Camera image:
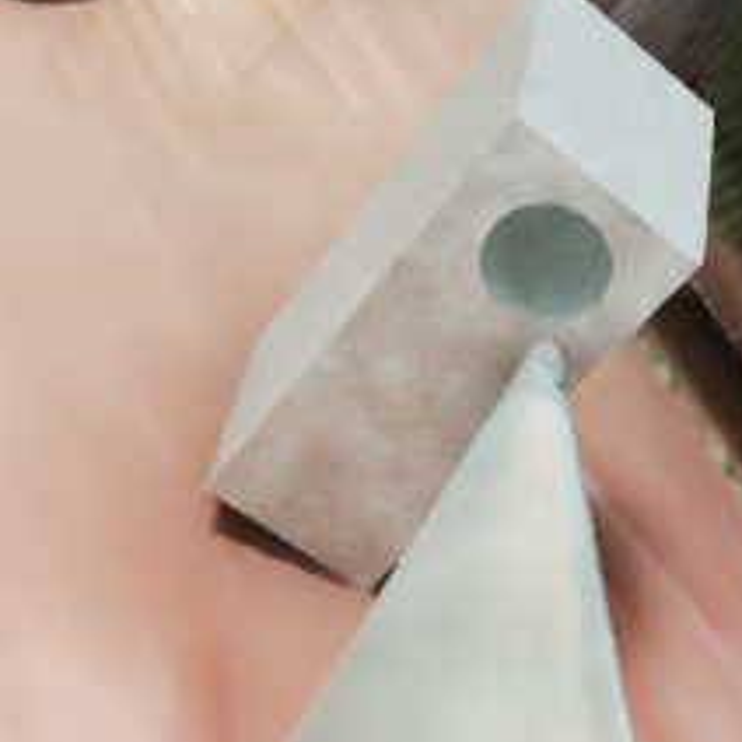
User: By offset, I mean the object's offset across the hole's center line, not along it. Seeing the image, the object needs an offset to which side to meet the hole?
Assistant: The left
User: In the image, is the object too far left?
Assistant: No
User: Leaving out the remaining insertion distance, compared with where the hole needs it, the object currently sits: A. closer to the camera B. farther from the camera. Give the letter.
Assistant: B
